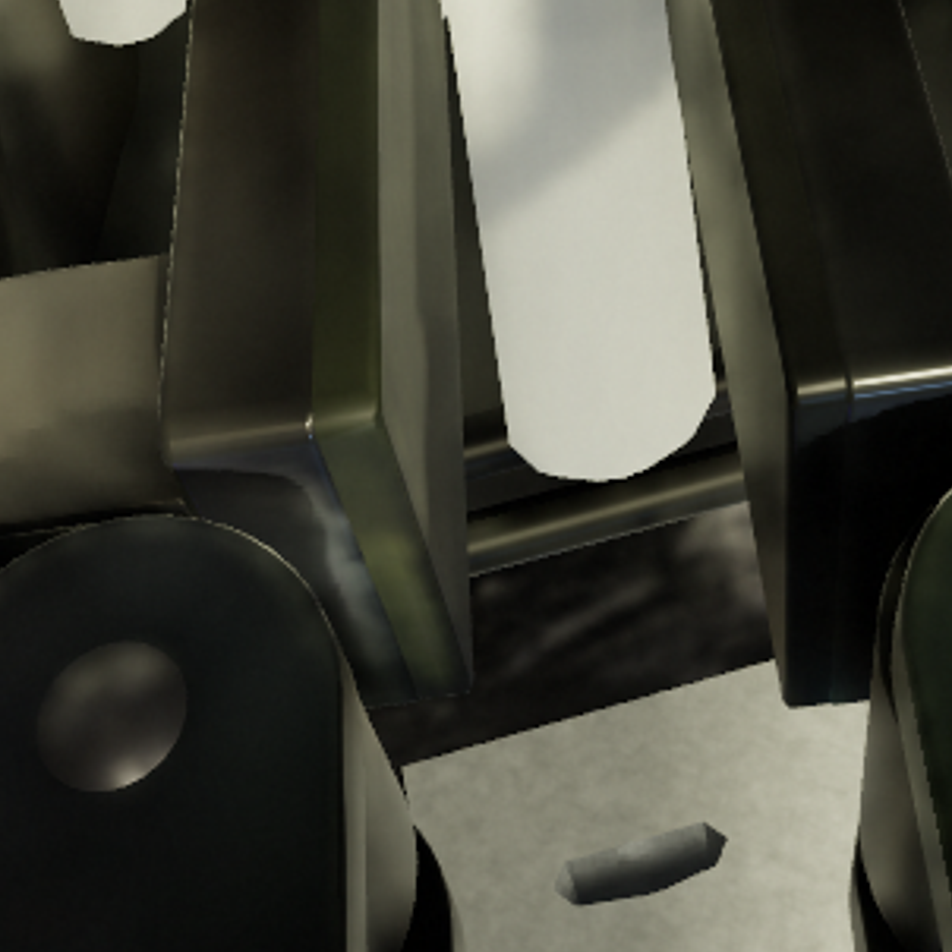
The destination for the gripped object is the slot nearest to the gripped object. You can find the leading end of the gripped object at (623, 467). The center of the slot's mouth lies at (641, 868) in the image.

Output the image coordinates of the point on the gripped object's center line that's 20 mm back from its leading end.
(587, 260)

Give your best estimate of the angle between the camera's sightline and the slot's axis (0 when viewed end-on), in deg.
16.5

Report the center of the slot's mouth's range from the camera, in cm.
18.1 cm

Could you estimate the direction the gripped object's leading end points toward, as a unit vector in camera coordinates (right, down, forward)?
[0.13, 0.72, 0.68]

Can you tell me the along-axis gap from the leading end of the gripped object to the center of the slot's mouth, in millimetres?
66.1

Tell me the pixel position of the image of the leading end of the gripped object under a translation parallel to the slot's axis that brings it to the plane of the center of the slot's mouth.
(686, 804)

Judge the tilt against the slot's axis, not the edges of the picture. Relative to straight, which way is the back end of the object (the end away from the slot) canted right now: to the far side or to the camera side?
Far side

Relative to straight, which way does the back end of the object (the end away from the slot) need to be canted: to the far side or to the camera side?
Camera side

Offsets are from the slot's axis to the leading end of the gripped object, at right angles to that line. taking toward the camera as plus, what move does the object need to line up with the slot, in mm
+4.5 mm

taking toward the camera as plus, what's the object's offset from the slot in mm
-4.5 mm

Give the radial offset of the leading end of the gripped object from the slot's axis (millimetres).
6.9

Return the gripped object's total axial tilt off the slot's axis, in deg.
7.8
